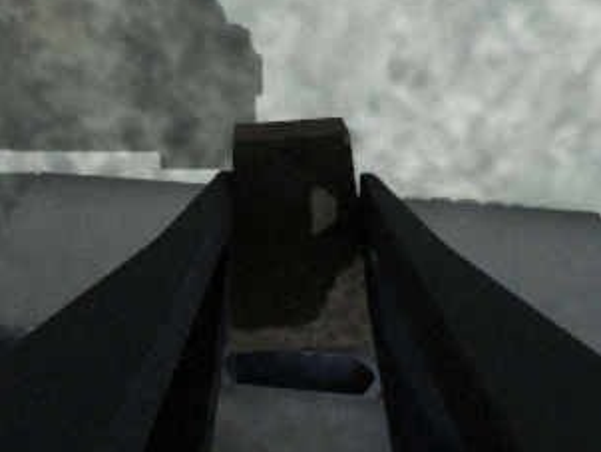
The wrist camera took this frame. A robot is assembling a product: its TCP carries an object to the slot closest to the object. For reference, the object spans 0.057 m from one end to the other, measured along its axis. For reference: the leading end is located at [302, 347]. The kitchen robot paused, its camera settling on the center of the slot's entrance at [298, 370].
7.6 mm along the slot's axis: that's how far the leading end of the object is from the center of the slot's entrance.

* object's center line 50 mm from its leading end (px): [293, 155]
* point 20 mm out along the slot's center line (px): [303, 313]
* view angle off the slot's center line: 31°
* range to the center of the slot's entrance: 14.9 cm
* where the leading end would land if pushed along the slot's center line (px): [300, 367]
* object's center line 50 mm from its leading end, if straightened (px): [316, 181]

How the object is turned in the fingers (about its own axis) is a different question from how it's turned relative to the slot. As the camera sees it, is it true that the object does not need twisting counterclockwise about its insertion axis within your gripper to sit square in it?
Yes

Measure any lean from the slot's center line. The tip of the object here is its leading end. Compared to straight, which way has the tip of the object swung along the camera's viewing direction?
Toward the camera

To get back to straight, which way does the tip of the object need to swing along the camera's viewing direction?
Away from the camera

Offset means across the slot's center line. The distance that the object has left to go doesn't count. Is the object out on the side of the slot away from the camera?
Yes

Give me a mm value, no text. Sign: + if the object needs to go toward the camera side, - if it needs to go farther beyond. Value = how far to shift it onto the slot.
1
